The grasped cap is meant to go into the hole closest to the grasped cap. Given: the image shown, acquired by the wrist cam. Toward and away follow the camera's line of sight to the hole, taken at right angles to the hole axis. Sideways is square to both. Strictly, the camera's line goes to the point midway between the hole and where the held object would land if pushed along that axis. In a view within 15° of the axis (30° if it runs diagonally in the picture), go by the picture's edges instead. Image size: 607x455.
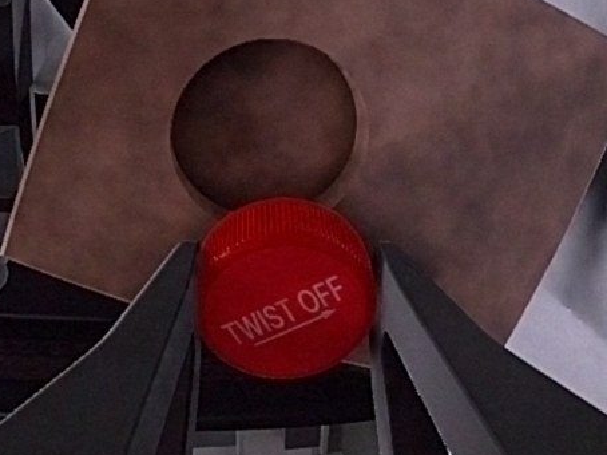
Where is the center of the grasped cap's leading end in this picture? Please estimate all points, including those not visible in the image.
(282, 273)
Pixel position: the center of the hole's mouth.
(271, 139)
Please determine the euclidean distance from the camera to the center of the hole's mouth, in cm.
10.7 cm
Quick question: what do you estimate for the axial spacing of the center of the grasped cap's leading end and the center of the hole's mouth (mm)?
4.7 mm
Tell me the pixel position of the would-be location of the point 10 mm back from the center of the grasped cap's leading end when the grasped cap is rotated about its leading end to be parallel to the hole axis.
(292, 302)
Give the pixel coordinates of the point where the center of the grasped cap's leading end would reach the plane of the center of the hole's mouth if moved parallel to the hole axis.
(278, 262)
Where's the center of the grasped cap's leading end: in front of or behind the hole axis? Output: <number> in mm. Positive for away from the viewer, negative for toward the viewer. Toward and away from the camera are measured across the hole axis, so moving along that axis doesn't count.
22.1
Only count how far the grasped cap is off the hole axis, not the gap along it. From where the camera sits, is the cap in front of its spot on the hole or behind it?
behind
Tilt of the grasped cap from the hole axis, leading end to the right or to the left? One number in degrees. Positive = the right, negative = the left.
8
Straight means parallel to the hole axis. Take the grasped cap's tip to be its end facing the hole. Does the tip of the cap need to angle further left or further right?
Further left
